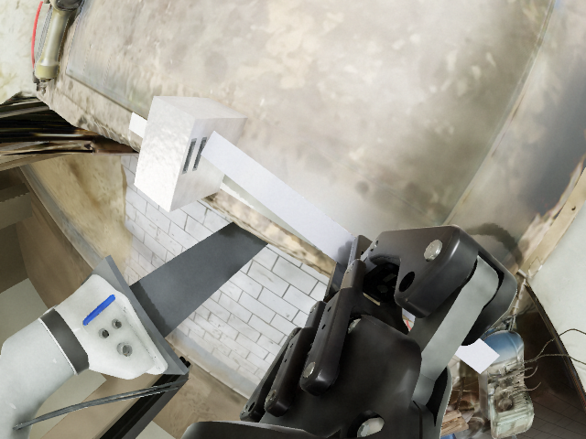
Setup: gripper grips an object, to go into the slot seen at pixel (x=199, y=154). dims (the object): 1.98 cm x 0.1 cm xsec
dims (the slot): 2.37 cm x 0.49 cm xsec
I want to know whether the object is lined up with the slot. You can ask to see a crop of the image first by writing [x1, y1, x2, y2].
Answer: [180, 90, 300, 210]
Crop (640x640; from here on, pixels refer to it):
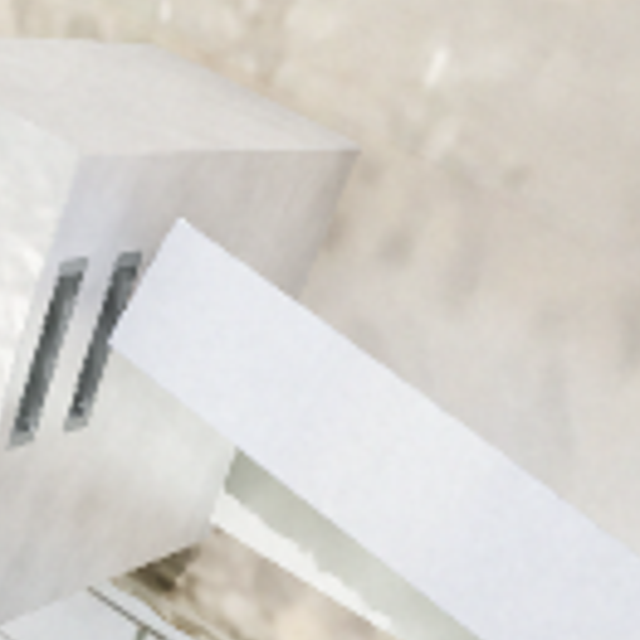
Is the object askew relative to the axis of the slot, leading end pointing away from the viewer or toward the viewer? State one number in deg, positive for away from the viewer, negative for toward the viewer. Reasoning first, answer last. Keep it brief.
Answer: Leading end at (143,281)
50 mm back along its center line: (418,491)
If it were straight, that would be at (443,459)
The difference has a component of 1.8 px toward the viewer
At about 2.58 px/mm, that's 1.8 / 2.58 = 0.7 mm
Its rear end leans asin(0.7 / 50) = 1° that way, so its leading end points away from the viewer
Answer: 1
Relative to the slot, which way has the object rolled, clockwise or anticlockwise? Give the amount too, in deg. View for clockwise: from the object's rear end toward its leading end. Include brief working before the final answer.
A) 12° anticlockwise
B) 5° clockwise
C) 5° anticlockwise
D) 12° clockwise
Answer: Across its leading end, its midline runs from (109,342) to (179,220)
Matched to the slot, that would run from (118,342) to (170,219)
So it's rolled about 12° clockwise
Answer: D
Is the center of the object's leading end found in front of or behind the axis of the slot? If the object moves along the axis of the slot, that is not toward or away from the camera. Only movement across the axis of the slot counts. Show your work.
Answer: Leading end at (143,281), slot at (101,343)
Gap along the axis ≈ 2.7 mm
Pushed straight in, it lands at (129,273)
Its miss has a component of 12.6 px toward the viewer
Scale that way ≈ 3.83 px/mm
Offset = 12.6 / 3.83 = 3.3 mm
Answer: in front
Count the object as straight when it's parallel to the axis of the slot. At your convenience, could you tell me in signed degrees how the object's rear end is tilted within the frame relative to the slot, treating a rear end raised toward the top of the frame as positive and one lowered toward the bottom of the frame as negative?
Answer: -6°
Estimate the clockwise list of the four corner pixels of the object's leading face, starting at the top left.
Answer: (177,219), (181,220), (111,342), (107,342)
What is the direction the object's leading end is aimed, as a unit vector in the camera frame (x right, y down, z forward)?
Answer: [-0.78, -0.61, 0.15]
